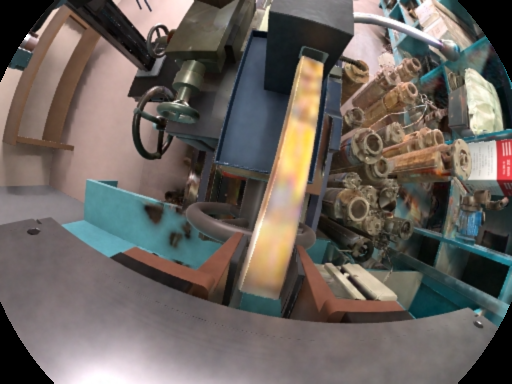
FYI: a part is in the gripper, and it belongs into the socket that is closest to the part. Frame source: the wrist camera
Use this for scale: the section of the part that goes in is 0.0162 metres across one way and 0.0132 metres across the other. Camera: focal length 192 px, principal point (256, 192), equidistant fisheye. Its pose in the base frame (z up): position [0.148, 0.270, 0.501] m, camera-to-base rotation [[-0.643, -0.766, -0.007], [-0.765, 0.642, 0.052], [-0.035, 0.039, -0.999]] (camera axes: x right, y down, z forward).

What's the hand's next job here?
Tilt the part's back end 8 degrees away from the viewer, pivoting on its leading end. Turn it 5 degrees anticlockwise, as seen from its back end. Move the part 1 mm to the right and 4 mm away from the viewer. Then push it straight in.

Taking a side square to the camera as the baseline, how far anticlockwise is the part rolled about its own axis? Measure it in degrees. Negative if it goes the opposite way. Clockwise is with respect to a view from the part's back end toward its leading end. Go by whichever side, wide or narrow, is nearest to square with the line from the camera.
-14

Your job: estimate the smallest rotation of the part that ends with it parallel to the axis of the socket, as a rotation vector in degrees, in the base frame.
[-7, -5, 1]

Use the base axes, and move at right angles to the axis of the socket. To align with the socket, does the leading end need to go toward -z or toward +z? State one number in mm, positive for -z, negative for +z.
4

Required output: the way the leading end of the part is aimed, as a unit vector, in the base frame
[0.58, -0.81, -0.14]
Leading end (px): (310, 64)
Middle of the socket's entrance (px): (313, 55)
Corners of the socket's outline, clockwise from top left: (303, 46), (327, 54), (321, 64), (300, 58)
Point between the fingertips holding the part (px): (264, 260)
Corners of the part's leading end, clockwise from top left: (302, 54), (324, 62), (317, 73), (296, 66)
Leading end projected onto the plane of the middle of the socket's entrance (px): (312, 52)
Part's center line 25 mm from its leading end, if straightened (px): (304, 93)
